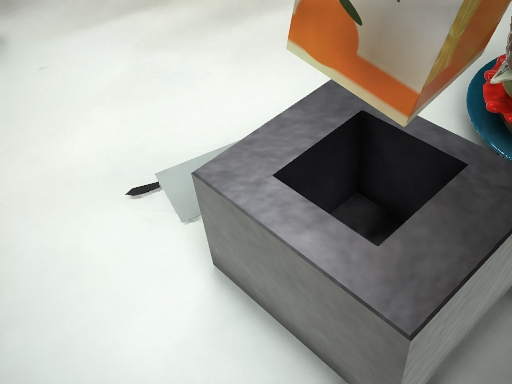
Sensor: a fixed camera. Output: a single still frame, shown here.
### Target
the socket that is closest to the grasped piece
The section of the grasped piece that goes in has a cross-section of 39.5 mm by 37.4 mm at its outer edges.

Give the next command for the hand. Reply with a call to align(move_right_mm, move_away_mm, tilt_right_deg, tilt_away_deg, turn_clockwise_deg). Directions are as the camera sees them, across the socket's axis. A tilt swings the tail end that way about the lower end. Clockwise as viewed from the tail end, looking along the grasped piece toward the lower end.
align(-1.7, -11.2, -13, 5, 5)

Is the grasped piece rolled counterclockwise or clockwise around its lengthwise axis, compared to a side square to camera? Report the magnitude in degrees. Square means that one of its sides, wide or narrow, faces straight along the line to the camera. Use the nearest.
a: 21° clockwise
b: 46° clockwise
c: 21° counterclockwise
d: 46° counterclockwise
a

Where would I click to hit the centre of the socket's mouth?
x=369, y=170

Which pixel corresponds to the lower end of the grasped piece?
x=385, y=52

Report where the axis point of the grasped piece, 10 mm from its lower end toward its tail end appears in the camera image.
x=398, y=20

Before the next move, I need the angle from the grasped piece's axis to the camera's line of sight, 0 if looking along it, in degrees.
54°

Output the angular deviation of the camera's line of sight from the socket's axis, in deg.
46°

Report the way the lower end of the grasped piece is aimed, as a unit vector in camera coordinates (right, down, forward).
[-0.11, 0.59, 0.80]

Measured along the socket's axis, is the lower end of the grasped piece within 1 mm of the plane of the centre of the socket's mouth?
No

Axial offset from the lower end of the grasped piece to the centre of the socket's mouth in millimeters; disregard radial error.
32.7 mm

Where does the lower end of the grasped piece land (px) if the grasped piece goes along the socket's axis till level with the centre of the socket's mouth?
x=377, y=145

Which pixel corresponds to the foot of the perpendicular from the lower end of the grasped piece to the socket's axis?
x=376, y=76
